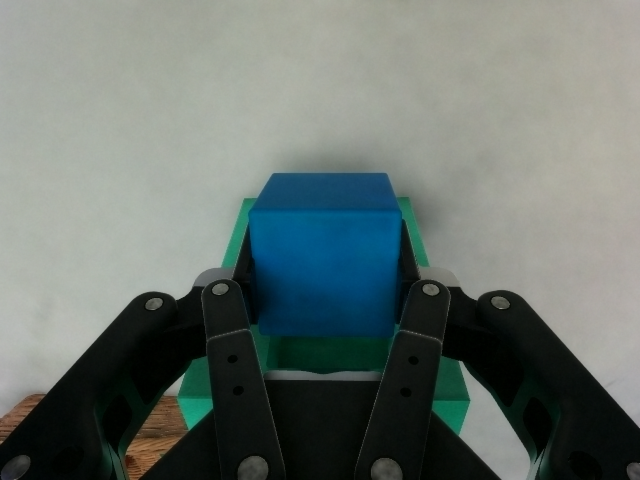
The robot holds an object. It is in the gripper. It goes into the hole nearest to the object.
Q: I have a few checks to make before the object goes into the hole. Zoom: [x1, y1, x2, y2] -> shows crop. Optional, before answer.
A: [200, 150, 480, 430]
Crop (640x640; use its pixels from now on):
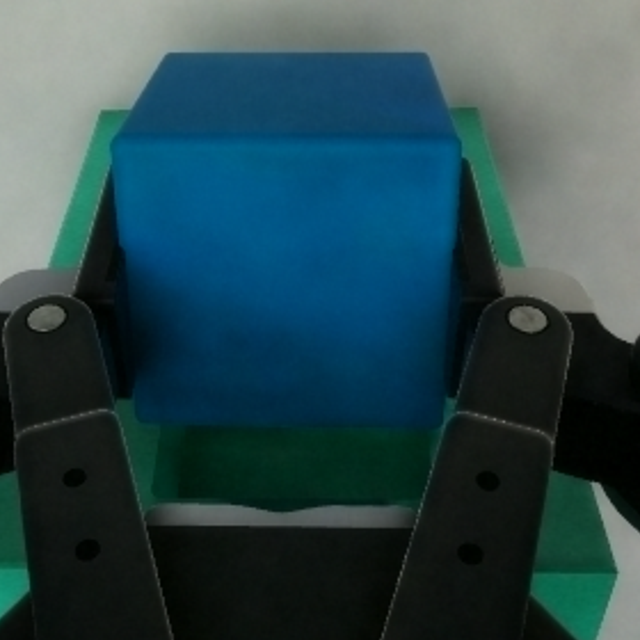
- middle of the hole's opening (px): (306, 382)
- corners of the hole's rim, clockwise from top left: (181, 291), (430, 290), (465, 499), (149, 498)
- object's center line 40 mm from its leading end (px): (291, 143)
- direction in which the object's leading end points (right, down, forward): [0.02, 0.91, 0.40]
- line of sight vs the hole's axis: 43 degrees
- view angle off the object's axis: 58 degrees
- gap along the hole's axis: 0.93 cm
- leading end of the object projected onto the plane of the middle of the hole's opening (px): (293, 382)
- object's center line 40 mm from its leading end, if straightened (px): (290, 167)
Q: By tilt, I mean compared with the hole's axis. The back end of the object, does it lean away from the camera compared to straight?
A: Yes
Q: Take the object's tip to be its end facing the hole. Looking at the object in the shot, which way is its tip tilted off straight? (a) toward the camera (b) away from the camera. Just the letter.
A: a
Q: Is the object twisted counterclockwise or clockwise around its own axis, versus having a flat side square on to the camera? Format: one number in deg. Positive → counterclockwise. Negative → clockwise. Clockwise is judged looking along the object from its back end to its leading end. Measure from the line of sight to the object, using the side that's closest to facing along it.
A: -2
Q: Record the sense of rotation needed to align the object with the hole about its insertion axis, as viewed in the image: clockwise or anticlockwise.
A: anticlockwise
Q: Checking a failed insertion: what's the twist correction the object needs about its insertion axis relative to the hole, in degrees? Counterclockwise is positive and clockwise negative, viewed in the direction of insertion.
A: 2°
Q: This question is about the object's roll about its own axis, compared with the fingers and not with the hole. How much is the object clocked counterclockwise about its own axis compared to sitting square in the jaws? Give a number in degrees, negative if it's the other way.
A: -1
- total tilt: 12 degrees
